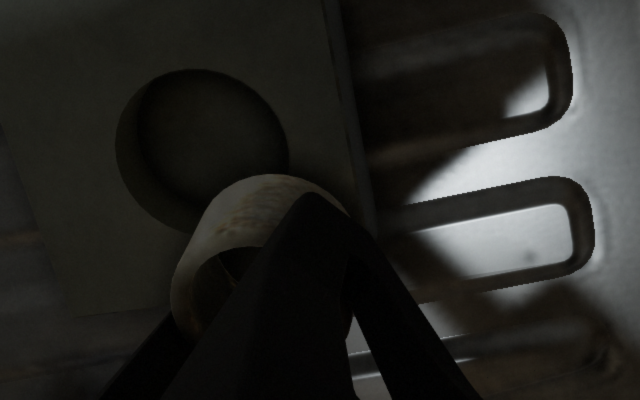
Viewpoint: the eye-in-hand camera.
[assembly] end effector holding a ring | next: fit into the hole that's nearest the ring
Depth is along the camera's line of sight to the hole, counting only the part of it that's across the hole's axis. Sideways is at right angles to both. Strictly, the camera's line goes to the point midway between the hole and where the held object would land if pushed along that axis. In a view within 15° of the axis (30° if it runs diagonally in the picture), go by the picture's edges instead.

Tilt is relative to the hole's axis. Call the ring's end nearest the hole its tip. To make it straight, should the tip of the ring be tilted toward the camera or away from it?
The tip should be tilted 6° away from the camera.
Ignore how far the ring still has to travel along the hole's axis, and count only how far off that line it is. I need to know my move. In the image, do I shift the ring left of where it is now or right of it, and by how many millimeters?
Left of it, 19.5 mm
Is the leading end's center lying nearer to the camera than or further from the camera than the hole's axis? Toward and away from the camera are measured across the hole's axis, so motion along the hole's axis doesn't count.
Further
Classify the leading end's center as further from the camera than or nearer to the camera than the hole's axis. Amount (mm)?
8.2 mm further
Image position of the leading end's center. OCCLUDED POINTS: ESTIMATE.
[279, 244]
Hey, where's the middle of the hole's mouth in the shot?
[201, 156]
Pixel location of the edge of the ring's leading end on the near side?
[314, 180]
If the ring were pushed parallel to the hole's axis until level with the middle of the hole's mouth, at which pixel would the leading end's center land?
[280, 240]
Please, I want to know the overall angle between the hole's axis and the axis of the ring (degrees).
6
